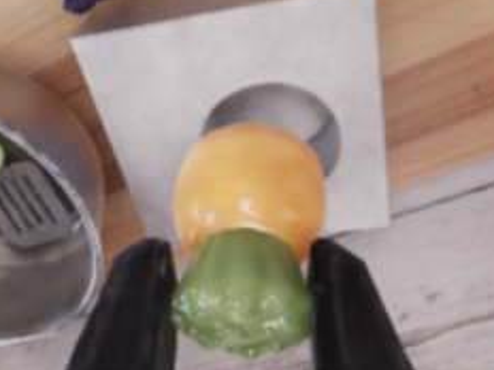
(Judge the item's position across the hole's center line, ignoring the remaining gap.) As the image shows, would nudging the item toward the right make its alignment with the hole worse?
No
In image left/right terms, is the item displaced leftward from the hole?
Yes
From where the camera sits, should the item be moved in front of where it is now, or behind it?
behind
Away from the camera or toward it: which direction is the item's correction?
Away from the camera.
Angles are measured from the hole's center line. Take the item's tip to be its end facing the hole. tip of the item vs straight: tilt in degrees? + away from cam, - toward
-10°
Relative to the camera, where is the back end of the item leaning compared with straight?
Away from the camera
